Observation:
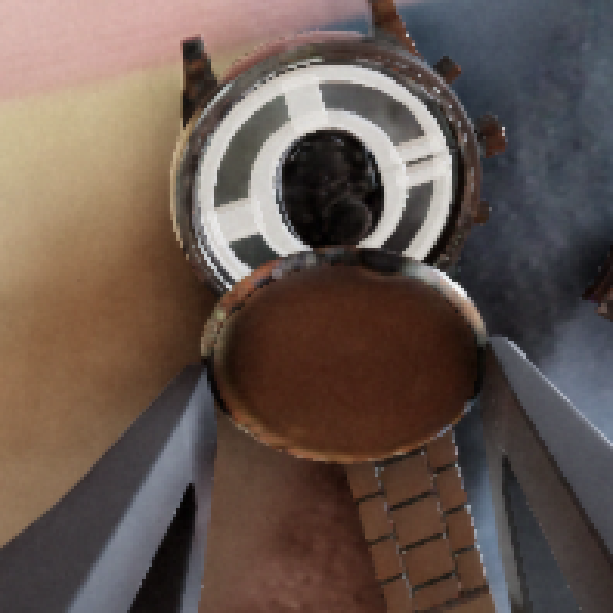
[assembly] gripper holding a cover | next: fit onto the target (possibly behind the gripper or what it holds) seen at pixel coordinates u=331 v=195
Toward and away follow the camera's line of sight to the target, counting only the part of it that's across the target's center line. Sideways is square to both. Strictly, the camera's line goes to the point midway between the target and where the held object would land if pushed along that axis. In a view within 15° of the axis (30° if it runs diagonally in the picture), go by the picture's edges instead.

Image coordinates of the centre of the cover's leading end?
[345, 356]
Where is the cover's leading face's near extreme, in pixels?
[290, 250]
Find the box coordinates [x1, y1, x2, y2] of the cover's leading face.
[203, 242, 486, 453]
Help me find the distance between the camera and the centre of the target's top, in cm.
11.1 cm
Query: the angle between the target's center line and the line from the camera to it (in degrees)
25 degrees
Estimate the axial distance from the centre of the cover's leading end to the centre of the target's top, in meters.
0.006 m
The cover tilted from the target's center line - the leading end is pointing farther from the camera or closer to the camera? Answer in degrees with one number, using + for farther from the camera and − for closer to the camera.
-7
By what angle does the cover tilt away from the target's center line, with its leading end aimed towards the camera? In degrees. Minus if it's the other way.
+7
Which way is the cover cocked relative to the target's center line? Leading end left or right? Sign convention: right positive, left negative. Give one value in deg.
+16
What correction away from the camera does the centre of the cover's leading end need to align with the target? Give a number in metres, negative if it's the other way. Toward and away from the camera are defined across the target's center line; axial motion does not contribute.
-0.020
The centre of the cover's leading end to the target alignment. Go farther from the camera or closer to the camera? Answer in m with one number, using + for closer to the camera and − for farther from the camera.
+0.020
